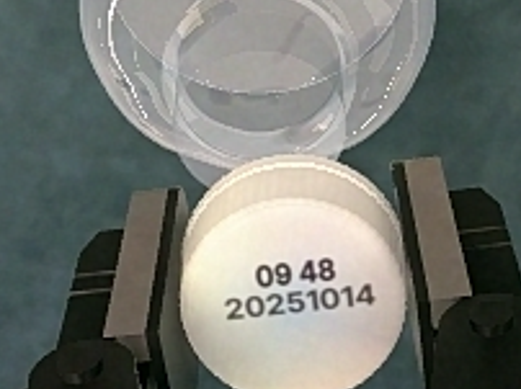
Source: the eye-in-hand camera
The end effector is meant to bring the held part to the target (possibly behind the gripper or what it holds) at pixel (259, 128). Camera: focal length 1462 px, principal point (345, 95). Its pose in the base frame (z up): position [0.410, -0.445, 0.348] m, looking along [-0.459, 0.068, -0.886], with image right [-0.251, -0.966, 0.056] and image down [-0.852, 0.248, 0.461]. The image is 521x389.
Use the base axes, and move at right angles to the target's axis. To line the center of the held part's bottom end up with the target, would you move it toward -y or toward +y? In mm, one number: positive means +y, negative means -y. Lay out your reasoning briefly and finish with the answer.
Move to the right ≈ -4.3 mm, along [-0.25, -0.97, 0.00]
Move further from the camera ≈ -10.7 mm, along [-0.97, 0.25, 0.00]
y: -4.3 × -0.97 + -10.7 × 0.25 = 1.5 mm
So: 1.5

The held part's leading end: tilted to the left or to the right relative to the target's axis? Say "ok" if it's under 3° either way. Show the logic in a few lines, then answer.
Leading end at (294, 258)
10 mm back along its center line: (293, 289)
If it were straight, that would be at (296, 300)
The difference has a component of 2.1 px to the left
At about 7.69 px/mm, that's 2.1 / 7.69 = 0.3 mm
Its back end leans asin(0.3 / 10) = 2° that way, so its leading end points to the right
So: ok

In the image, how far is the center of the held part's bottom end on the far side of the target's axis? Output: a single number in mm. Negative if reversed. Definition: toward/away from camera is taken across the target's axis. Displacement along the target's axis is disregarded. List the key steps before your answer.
Leading end at (294, 258), target at (259, 128)
Gap along the axis ≈ 17.7 mm
Pushed straight on, it lands at (291, 190)
Its miss has a component of 63.6 px further from the camera
Scale that way ≈ 5.96 px/mm
Offset = 63.6 / 5.96 = 10.7 mm
So: 10.7

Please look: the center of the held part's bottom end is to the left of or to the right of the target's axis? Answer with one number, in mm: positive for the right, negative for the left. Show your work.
Leading end at (294, 258), target at (259, 128)
Gap along the axis ≈ 17.7 mm
Pushed straight on, it lands at (291, 190)
Its miss has a component of 29.5 px to the right
Scale that way ≈ 6.89 px/mm
Offset = 29.5 / 6.89 = 4.3 mm
So: 4.3

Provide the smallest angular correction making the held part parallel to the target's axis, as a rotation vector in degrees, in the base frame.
[-1, -10, 0]

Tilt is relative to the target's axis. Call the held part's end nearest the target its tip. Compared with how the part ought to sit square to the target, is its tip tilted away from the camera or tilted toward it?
Away from the camera

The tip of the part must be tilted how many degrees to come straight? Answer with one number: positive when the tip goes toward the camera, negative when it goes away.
+10°

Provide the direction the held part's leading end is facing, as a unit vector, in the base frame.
[-0.17, 0.02, -0.99]
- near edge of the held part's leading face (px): (292, 153)
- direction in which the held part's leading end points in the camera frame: [-0.03, -0.31, 0.95]
